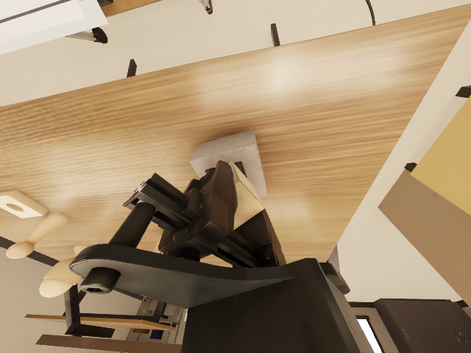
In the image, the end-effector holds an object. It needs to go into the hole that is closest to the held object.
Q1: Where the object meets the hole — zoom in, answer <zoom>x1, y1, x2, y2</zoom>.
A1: <zoom>180, 150, 280, 250</zoom>
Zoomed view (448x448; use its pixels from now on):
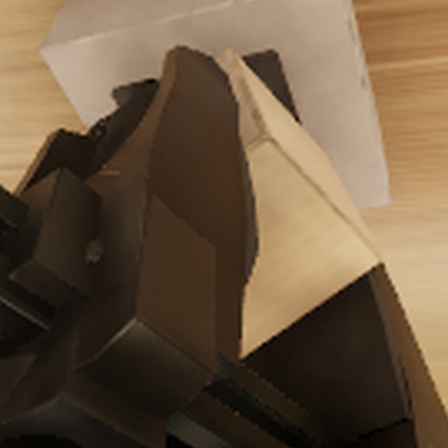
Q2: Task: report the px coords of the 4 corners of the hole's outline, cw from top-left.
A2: (104, 87), (276, 48), (320, 182), (171, 208)
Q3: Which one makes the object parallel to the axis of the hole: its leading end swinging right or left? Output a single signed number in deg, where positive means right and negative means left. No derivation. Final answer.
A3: 12
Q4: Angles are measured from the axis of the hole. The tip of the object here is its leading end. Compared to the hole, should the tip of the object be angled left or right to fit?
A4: Right.
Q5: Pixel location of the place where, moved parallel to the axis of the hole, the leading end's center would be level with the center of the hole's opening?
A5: (219, 138)
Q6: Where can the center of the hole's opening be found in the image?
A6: (217, 137)
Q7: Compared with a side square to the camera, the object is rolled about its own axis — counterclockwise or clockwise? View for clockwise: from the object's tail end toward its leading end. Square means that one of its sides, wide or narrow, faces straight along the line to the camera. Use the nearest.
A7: Counterclockwise
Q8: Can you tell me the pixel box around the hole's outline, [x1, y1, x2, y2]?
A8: [104, 48, 320, 208]
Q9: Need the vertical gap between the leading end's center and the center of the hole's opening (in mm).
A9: 5
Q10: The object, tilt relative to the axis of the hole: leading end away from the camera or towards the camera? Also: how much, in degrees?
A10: 12° away
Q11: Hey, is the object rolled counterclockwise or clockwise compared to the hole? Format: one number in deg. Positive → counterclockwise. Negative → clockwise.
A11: 20
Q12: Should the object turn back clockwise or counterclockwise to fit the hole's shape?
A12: clockwise
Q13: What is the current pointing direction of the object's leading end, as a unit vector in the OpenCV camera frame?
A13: [-0.19, -0.48, 0.86]
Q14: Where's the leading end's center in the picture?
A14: (217, 155)
